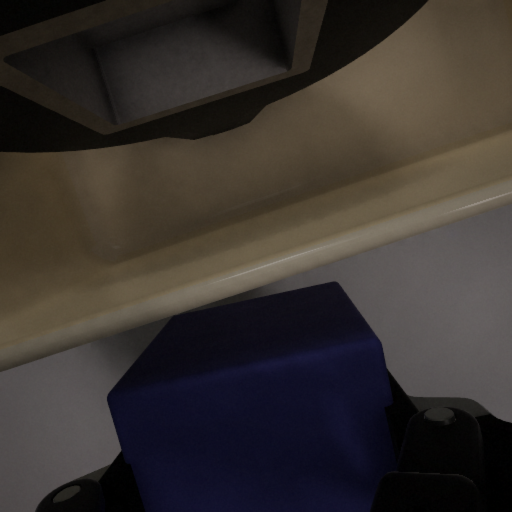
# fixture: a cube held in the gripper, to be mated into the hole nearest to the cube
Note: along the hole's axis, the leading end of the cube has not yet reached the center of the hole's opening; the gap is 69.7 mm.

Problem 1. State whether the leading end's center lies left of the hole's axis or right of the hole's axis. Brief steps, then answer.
Leading end at [247, 323], hole at [183, 65]
Gap along the axis ≈ 69.7 mm
Pushed straight in, it lands at [171, 74]
Its miss has a component of 13.4 px left
Scale that way ≈ 3.86 px/mm
Offset = 13.4 / 3.86 = 3.5 mm
Answer: Left

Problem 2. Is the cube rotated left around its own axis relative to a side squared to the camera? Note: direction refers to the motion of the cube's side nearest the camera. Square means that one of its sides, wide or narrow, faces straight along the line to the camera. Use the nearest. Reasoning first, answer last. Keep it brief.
Across its leading end, its midline runs from [144, 345] to [354, 301]
Square to the camera, that would run from [141, 350] to [350, 297]
So it's rolled about 8° left
Answer: Yes

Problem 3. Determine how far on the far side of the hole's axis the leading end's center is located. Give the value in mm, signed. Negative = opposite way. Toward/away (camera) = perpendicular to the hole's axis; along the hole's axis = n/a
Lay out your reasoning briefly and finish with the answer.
Leading end at [247, 323], hole at [183, 65]
Gap along the axis ≈ 69.7 mm
Pushed straight in, it lands at [171, 74]
Its miss has a component of 5.0 px farther from the camera
Scale that way ≈ 1.5 px/mm
Offset = 5.0 / 1.5 = 3.3 mm
Answer: 3.3

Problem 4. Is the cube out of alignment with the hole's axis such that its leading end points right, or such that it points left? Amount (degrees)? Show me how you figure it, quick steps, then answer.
Leading end at [247, 323]
50 mm back along its center line: [286, 484]
If it were straight, that would be at [297, 487]
The difference has a component of 9.9 px left
At about 3.46 px/mm, that's 9.9 / 3.46 = 2.9 mm
Its tail end leans asin(2.9 / 50) = 3° that way, so its leading end points right
Answer: Right, 3°

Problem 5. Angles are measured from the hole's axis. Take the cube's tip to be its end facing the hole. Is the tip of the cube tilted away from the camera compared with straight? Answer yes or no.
no
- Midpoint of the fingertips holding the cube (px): [272, 413]
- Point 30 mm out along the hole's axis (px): [217, 179]
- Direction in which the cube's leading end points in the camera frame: [-0.22, -0.97, -0.13]
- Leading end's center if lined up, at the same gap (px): [260, 322]
